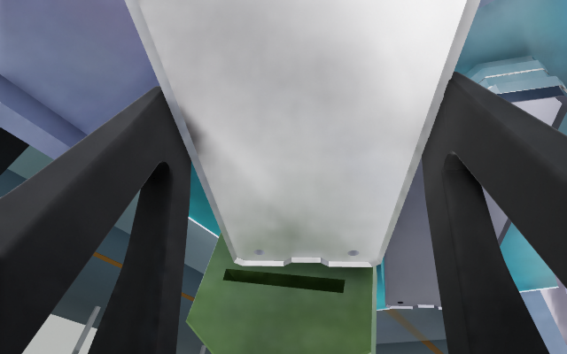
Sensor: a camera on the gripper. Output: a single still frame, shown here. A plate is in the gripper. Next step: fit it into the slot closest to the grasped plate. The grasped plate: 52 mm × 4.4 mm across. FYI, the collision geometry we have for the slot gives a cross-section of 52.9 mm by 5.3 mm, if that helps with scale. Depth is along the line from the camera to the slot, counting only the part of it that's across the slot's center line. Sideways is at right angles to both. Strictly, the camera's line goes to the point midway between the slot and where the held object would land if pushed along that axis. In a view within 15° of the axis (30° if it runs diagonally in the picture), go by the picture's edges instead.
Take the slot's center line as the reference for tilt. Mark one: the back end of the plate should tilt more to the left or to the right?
left
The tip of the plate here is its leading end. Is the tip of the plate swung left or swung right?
It's swung left.
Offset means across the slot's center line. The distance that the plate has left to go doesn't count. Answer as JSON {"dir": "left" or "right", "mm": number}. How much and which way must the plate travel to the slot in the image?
{"dir": "left", "mm": 12}
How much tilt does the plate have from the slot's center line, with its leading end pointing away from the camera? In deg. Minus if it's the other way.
6
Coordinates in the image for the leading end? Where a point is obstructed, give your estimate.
(306, 260)
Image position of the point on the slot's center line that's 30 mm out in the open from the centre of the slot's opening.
(257, 242)
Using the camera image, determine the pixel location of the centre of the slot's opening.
(280, 279)
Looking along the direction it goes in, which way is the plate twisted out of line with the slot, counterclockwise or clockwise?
It's twisted 10° counterclockwise out of line.
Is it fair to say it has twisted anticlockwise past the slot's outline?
Yes
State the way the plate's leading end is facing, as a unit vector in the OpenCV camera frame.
[0.07, 0.66, 0.75]
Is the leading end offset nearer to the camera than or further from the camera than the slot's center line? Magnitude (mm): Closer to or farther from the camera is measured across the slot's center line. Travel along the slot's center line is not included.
8 mm nearer
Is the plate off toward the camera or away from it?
toward
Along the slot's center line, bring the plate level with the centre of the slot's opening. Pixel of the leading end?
(314, 281)
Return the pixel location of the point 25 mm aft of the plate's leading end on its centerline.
(305, 223)
